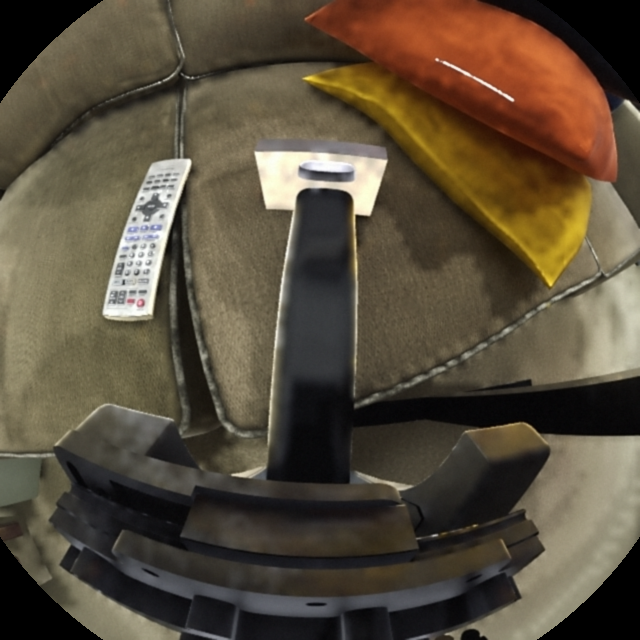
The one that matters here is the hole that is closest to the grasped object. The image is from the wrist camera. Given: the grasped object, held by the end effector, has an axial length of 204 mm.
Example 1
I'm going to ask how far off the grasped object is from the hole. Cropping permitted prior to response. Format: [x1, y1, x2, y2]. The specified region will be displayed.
[110, 70, 430, 390]
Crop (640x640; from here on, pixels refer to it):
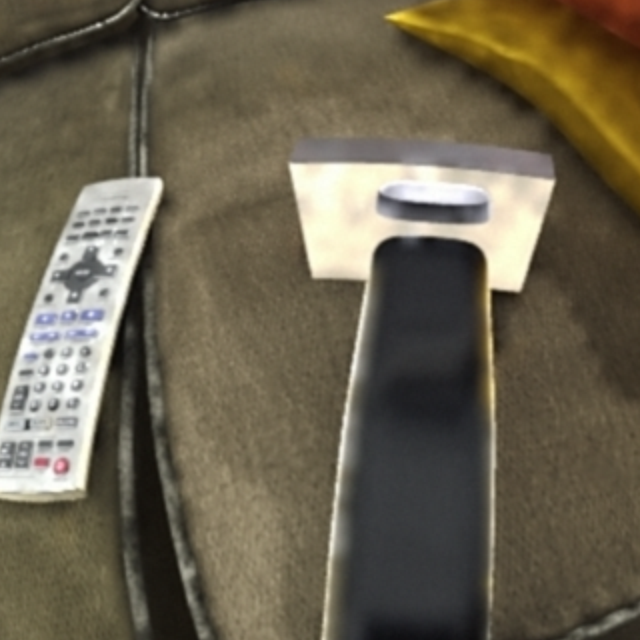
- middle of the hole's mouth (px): (434, 203)
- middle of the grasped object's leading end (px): (430, 248)
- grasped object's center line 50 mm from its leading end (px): (423, 362)
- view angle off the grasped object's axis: 49°
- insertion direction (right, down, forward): [0.06, -0.96, 0.27]
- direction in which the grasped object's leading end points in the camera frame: [0.06, -0.97, 0.25]
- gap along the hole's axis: 17 mm
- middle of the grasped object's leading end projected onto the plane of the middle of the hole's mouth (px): (433, 217)
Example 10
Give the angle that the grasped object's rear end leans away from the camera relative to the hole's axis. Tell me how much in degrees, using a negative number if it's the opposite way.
1
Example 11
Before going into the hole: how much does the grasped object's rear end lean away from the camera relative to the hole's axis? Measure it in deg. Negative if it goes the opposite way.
1
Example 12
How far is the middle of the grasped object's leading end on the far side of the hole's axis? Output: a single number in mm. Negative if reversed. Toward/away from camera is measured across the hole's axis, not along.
7
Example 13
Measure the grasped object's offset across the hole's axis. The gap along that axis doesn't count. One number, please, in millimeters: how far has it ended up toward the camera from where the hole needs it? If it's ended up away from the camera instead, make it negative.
-7 mm
